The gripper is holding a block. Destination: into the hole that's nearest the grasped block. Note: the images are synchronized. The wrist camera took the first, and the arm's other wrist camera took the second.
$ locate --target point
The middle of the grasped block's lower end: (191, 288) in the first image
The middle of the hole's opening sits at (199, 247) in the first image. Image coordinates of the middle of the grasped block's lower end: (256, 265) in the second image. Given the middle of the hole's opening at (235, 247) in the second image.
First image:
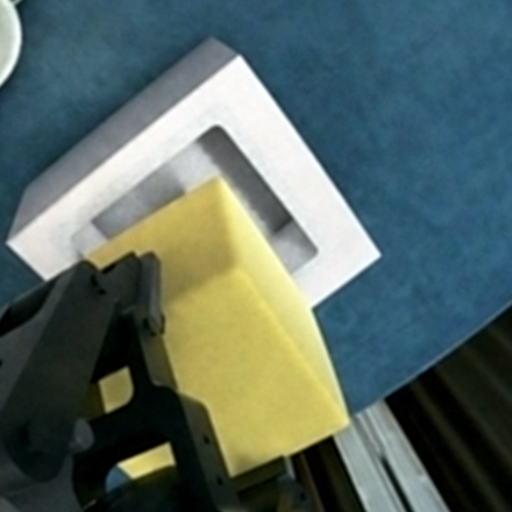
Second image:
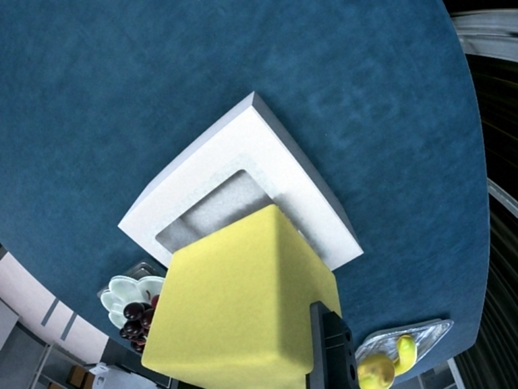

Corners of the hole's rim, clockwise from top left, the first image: (65, 239), (217, 119), (320, 252), (182, 350)
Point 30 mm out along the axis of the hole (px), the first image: (212, 287)
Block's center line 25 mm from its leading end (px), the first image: (191, 323)
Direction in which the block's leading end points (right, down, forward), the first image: [0.03, -0.31, 0.95]
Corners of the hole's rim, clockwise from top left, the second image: (152, 237), (242, 166), (320, 253), (231, 299)
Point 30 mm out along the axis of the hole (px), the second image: (231, 285)
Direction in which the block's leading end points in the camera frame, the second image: [0.04, -0.61, 0.79]
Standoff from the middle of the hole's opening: 10 mm
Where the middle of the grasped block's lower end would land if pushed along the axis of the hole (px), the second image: (256, 253)
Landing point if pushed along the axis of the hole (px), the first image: (187, 274)

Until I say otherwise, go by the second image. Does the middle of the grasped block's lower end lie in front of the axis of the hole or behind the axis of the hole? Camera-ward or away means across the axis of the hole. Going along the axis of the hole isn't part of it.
Behind

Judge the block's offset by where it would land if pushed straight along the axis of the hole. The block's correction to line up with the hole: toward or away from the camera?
Toward

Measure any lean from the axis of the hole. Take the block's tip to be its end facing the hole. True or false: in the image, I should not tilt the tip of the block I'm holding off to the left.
False

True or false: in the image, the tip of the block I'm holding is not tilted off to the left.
True

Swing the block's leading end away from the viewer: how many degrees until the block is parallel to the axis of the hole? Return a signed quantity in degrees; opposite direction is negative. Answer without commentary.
8

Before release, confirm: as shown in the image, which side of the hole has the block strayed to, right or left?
Right

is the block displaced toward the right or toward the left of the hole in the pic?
toward the right

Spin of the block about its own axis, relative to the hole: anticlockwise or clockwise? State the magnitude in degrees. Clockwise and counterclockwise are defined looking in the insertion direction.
4 degrees clockwise

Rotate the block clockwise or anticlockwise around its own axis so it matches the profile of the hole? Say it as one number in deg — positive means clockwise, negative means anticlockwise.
-4

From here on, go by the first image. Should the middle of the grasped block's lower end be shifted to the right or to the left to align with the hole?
Right

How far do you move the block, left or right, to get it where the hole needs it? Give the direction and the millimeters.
8 mm right
